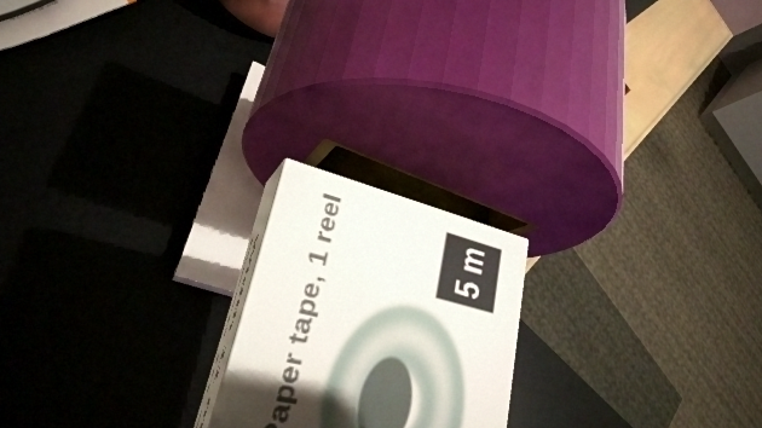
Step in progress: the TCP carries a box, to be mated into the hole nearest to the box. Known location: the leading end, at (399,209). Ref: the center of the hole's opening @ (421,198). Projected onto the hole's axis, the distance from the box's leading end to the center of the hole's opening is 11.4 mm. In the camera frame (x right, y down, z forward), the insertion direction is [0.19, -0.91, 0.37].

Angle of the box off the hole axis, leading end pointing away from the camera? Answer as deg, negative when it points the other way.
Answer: -4.1
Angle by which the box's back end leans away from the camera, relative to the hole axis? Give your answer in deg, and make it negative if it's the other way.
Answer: +4.1
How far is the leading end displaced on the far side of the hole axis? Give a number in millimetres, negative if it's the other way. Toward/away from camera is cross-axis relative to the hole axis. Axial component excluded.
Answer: -18
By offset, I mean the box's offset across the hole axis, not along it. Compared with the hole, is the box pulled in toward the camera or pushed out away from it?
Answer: Pulled in
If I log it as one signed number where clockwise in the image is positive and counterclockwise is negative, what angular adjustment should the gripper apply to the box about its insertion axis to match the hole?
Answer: 1.7°
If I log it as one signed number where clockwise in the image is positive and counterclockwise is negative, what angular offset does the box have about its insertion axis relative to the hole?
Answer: -1.7°
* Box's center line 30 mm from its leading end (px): (367,371)
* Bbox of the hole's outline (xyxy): [310, 144, 528, 239]
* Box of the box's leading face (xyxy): [266, 152, 529, 250]
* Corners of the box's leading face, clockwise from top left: (285,152), (529,238), (482,250), (266,179)
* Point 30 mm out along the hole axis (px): (397,327)
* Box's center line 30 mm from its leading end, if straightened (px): (367,371)
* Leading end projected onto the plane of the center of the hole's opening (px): (409,157)
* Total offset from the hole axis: 19 mm
